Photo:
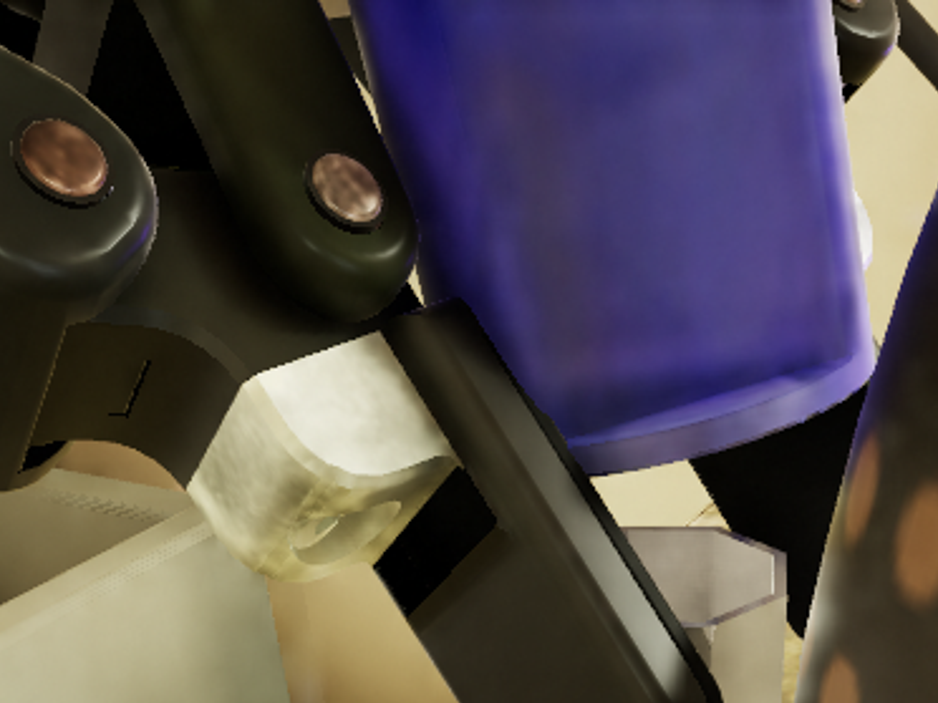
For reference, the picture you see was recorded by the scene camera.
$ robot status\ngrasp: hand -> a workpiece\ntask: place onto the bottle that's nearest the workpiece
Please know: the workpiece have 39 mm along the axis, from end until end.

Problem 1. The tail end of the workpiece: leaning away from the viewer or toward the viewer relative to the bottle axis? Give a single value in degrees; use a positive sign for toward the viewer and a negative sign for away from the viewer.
-5.3
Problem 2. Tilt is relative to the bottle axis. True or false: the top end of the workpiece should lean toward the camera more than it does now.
True
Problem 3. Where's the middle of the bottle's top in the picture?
(664,573)
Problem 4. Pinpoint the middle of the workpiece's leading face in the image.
(666,411)
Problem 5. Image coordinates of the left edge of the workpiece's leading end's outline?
(465,457)
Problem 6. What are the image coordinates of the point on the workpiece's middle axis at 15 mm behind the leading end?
(628,214)
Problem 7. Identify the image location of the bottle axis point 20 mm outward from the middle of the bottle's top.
(662,339)
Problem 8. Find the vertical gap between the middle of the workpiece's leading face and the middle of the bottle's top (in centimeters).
1.44
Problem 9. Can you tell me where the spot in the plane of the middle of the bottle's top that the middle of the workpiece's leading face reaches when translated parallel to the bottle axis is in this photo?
(667,574)
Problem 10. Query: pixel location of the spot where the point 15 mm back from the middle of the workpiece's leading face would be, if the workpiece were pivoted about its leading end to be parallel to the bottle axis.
(665,211)
